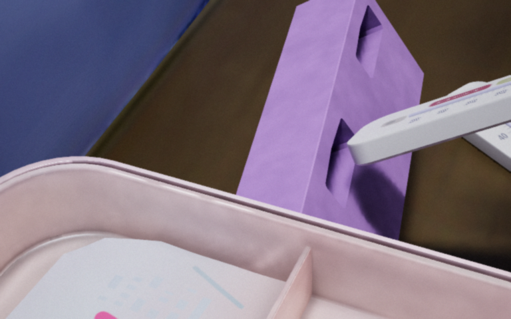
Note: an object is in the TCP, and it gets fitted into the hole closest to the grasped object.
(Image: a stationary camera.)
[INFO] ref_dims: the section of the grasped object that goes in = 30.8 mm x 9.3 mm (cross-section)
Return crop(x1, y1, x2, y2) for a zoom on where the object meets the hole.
crop(241, 49, 511, 319)
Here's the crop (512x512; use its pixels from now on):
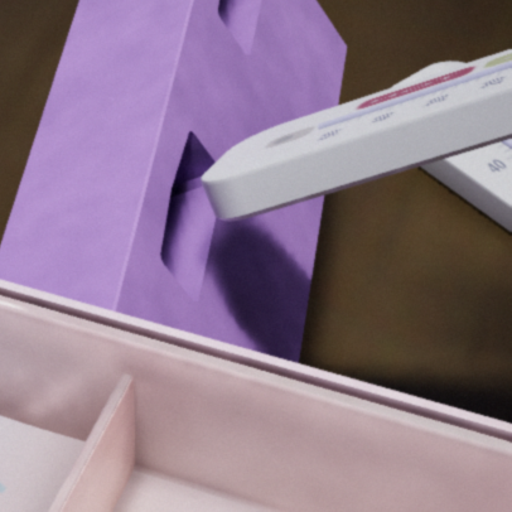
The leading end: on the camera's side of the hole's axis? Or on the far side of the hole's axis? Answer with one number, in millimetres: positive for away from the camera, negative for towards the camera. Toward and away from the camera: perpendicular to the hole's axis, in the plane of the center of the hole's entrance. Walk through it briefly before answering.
Leading end at [221, 183], hole at [191, 212]
Gap along the axis ≈ 8.2 mm
Pushed straight in, it lands at [183, 196]
Its miss has a component of 2.9 px towards the camera
Scale that way ≈ 2.44 px/mm
Offset = 2.9 / 2.44 = 1.2 mm
Answer: -1.2
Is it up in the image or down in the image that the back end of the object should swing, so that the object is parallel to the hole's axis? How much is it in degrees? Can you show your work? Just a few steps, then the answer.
Leading end at [221, 183]
50 mm back along its center line: [476, 102]
If it were straight, that would be at [473, 96]
The difference has a component of 7.2 px down in the image
At about 5.88 px/mm, that's 7.2 / 5.88 = 1.2 mm
Its back end leans asin(1.2 / 50) = 1° that way, so its leading end points up in the image
Answer: 1 deg up
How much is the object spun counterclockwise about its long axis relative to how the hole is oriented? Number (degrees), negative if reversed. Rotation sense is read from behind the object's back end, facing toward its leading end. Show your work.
Across its leading end, its midline runs from [212, 162] to [230, 204]
Matched to the hole, that would run from [209, 167] to [232, 199]
So it's rolled about 24° clockwise
Answer: -24
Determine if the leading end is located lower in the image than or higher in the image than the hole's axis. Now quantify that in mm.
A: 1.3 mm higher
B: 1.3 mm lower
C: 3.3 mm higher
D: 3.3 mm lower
C
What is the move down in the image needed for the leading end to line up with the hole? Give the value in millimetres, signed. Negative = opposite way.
3.3
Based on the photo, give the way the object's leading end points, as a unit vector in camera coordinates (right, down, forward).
[-0.82, 0.27, 0.51]
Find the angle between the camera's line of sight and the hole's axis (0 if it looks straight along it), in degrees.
63
